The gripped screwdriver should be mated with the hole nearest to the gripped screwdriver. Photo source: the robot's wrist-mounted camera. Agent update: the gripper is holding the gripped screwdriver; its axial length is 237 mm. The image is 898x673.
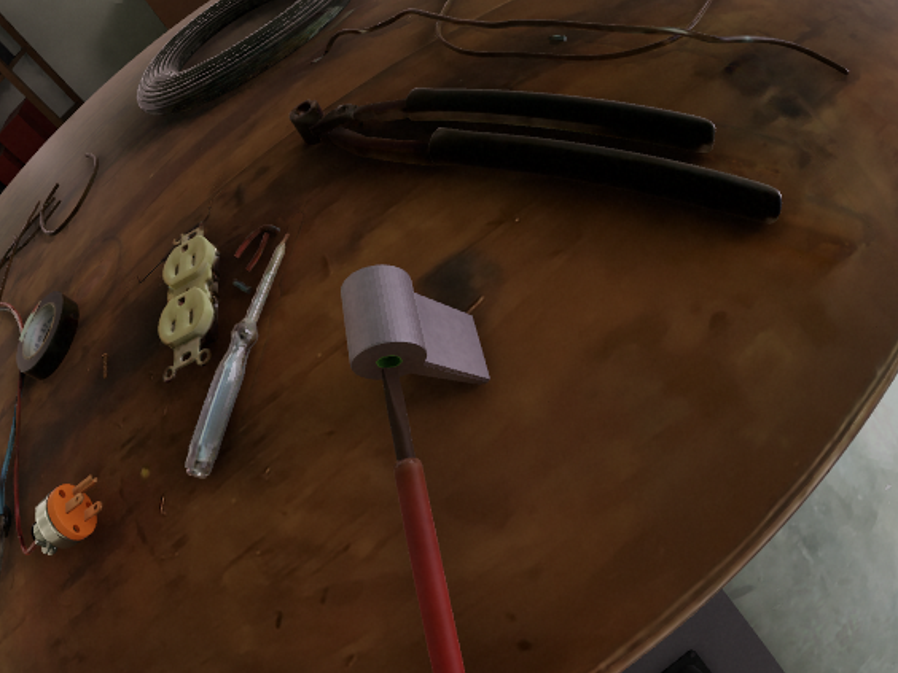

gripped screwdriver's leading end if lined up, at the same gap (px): (389, 365)
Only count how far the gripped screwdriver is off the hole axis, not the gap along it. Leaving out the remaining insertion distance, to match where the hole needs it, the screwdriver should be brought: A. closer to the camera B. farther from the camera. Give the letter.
A
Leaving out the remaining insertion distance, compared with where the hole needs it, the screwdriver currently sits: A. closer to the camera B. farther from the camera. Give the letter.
B
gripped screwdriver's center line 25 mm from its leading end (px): (403, 442)
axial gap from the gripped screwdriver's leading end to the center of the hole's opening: 1.2 mm
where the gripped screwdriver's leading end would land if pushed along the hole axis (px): (388, 366)
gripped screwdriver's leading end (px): (389, 369)
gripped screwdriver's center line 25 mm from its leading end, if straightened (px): (402, 442)
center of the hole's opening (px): (389, 361)
